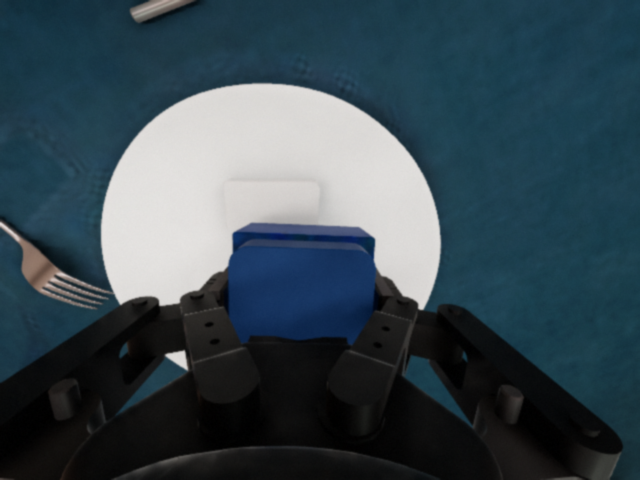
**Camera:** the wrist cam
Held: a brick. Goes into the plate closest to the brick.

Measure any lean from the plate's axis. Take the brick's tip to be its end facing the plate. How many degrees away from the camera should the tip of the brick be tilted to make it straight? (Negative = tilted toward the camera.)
-10°
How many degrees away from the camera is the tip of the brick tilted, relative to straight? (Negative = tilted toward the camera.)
10°
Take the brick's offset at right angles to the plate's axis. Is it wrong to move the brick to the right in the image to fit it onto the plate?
Yes
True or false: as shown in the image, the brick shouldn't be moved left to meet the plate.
False
